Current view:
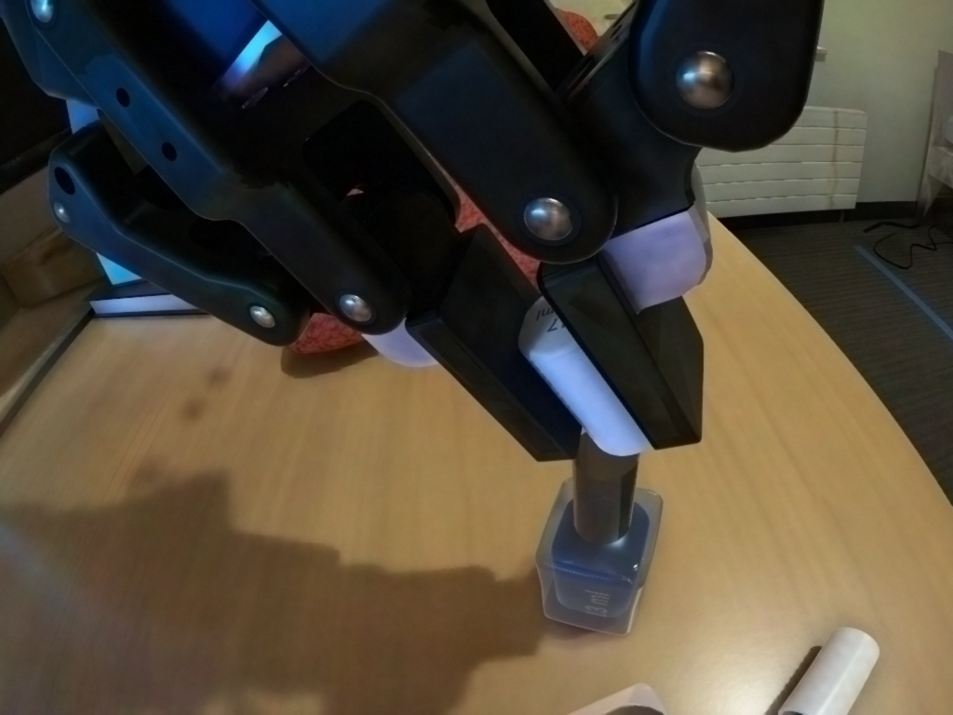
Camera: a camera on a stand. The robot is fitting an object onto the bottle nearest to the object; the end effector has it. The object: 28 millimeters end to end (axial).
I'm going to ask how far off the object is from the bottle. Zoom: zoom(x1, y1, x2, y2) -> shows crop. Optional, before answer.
zoom(500, 350, 690, 540)
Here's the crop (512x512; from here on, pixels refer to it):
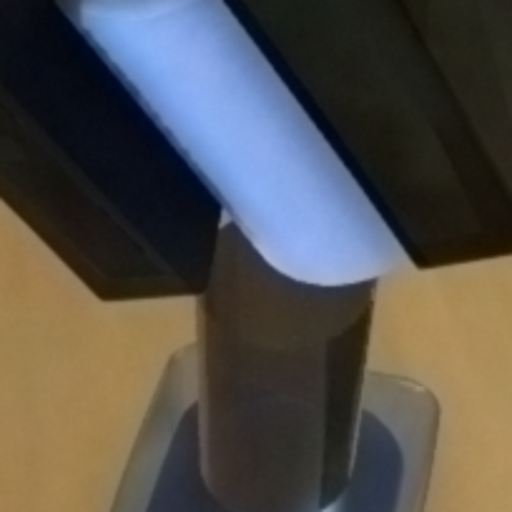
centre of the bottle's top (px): (285, 273)
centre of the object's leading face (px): (360, 177)
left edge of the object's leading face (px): (249, 203)
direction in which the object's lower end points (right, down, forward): [0.59, 0.63, 0.51]
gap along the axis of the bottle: 7 mm
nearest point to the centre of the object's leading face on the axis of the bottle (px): (287, 207)
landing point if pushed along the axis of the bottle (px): (355, 244)
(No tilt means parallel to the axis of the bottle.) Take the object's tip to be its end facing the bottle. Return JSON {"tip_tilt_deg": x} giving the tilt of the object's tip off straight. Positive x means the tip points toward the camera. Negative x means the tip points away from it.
{"tip_tilt_deg": -7}
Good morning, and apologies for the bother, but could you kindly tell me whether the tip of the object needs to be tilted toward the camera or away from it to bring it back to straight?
Toward
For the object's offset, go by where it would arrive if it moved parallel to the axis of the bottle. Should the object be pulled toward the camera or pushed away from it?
pulled
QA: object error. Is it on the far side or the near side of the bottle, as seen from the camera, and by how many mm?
Far side, 3 mm
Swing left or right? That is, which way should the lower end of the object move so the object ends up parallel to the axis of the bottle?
left
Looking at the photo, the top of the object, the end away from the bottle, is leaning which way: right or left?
left
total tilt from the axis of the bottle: 26 degrees
